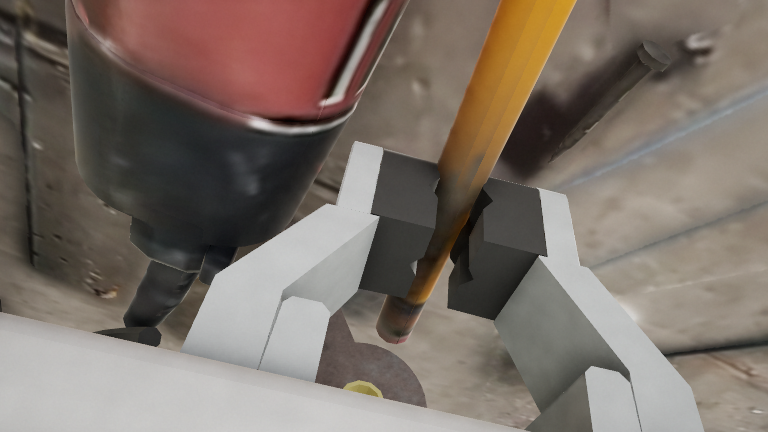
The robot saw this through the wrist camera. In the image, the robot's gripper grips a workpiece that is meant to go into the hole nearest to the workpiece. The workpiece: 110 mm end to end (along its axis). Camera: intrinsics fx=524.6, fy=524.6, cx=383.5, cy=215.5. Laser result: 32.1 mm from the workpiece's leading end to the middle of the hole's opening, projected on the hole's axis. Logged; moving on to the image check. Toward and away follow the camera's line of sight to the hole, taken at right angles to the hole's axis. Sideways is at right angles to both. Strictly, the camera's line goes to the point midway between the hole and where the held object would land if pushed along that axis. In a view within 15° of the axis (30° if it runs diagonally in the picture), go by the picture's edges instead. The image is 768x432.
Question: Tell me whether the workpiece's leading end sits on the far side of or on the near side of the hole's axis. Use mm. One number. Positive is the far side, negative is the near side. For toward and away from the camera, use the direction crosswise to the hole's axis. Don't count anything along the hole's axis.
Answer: +4.4
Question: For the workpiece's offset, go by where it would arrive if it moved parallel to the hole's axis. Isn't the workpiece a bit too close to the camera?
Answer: No
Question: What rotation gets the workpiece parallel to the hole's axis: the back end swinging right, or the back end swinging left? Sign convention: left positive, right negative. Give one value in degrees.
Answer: +1
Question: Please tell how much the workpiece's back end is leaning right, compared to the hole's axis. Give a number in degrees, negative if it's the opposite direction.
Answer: +1
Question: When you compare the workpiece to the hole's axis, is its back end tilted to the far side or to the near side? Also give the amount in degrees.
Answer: 0°
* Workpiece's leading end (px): (391, 332)
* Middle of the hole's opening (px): (361, 403)
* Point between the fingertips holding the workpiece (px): (447, 190)
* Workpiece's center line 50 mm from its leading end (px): (458, 180)
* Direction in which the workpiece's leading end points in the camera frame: [-0.21, 0.65, 0.73]
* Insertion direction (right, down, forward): [-0.20, 0.66, 0.73]
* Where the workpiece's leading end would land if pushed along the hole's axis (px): (367, 389)
